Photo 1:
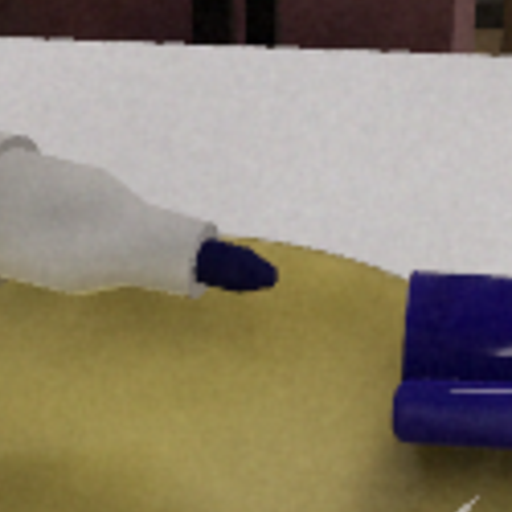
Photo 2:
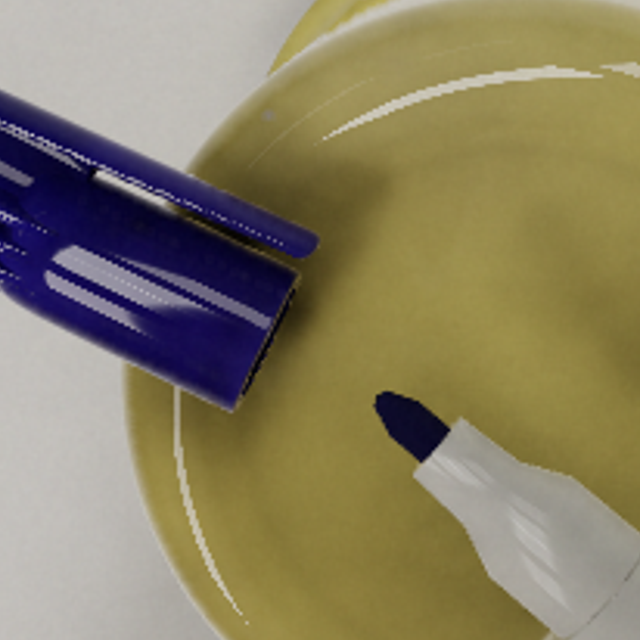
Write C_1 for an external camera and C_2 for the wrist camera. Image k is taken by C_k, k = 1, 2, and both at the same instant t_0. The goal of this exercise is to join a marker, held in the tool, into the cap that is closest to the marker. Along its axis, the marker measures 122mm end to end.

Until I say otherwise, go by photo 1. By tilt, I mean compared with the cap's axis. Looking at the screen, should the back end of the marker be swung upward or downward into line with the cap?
downward
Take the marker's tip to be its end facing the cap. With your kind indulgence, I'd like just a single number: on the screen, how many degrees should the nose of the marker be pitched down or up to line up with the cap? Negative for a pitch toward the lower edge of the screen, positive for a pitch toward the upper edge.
+11°
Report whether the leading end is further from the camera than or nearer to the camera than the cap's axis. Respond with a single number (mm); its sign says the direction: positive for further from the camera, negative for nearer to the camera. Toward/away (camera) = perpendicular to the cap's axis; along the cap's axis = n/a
-7
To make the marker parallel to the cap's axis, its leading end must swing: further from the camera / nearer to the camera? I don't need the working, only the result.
Further
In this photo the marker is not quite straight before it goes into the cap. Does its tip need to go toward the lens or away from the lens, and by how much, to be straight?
Away from the lens, 10°
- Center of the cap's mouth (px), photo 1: [406, 351]
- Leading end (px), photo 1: [278, 279]
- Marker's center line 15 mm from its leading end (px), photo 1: [132, 242]
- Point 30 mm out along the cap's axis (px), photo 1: [102, 334]
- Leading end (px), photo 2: [376, 394]
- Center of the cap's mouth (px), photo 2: [268, 343]
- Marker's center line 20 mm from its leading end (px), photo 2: [535, 530]
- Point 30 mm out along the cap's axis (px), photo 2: [538, 472]
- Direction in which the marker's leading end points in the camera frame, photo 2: [-0.76, -0.65, -0.06]
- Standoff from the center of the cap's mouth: 12 mm
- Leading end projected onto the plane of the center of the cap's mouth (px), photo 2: [263, 341]
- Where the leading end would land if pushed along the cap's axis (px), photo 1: [406, 285]
